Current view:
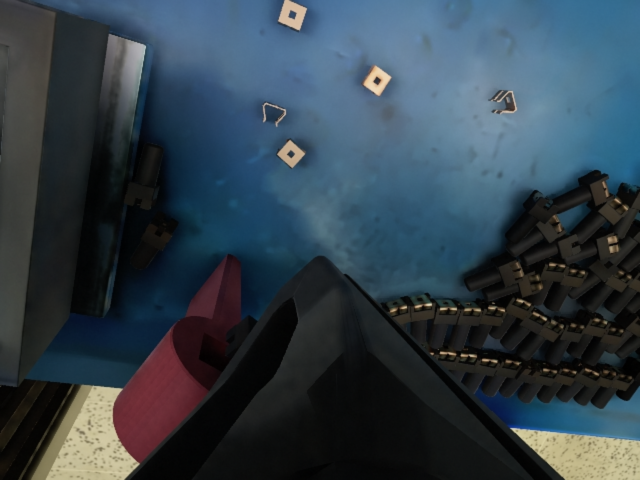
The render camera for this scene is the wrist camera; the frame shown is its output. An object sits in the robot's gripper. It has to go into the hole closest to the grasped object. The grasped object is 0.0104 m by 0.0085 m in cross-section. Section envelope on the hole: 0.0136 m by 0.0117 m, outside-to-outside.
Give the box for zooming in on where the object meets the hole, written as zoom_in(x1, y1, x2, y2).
zoom_in(150, 300, 290, 440)
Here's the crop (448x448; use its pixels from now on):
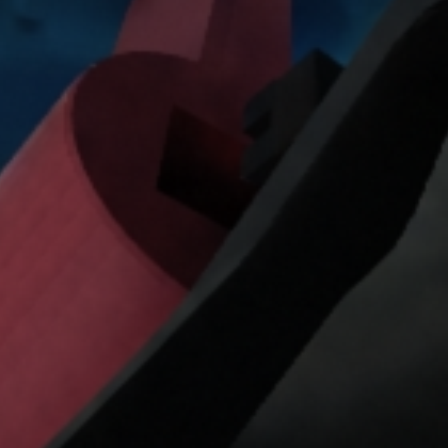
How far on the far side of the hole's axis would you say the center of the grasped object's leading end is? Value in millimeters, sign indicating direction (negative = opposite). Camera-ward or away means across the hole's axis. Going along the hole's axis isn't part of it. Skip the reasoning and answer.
-2.9
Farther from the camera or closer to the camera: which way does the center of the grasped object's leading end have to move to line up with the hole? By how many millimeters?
Farther, 2.9 mm
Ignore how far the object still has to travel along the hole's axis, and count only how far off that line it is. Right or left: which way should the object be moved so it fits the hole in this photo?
left
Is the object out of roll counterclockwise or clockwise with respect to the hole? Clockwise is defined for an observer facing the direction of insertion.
Counterclockwise
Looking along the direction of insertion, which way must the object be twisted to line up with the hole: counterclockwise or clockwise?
clockwise
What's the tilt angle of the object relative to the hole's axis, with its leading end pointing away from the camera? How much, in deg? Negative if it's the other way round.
1
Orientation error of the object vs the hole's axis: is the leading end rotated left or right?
Left
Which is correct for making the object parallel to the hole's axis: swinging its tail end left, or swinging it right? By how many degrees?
Left, 9°
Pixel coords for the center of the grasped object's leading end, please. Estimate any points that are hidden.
(292, 176)
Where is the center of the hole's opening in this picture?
(237, 185)
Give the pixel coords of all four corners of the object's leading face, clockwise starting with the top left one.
(242, 105), (339, 171), (343, 250), (239, 182)
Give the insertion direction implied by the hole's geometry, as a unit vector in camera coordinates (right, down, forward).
[-0.63, 0.75, 0.20]
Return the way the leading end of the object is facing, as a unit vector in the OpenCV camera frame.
[-0.74, 0.64, 0.22]
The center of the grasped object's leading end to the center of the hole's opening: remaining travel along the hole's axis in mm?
5.2 mm
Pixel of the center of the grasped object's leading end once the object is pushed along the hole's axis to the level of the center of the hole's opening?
(252, 224)
